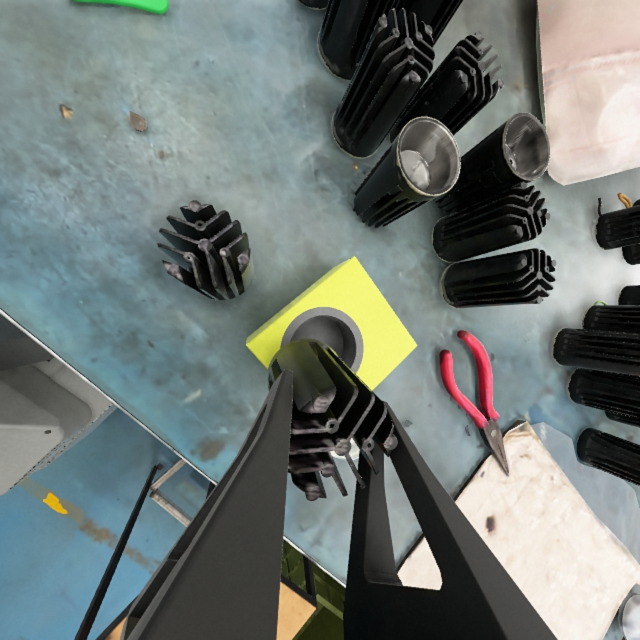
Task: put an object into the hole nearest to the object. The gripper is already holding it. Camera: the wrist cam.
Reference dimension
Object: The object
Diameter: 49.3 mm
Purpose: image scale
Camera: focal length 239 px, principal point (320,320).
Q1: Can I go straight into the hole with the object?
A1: Not yet. Tilt the object's rear end 2° right and 6° up in the image, pivoting on its leading end. Move the object 16.0 mm right and 14.2 mm up in the image. Then slide it straight in.
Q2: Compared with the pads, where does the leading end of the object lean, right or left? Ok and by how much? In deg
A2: 0°
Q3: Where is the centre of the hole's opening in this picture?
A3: (324,350)
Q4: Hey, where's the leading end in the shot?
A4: (305,374)
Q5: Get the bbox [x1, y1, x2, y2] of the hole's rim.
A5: [288, 315, 356, 385]
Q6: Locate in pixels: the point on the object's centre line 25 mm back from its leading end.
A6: (313,390)
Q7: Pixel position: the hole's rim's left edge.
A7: (288,352)
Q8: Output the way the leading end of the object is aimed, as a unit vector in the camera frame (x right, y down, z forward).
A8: [-0.24, -0.13, 0.96]
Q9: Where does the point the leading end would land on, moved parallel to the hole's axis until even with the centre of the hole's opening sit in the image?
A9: (302,371)
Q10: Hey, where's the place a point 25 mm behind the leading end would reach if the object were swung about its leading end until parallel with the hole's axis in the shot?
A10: (314,386)
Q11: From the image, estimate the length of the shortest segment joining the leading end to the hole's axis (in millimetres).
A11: 21.4
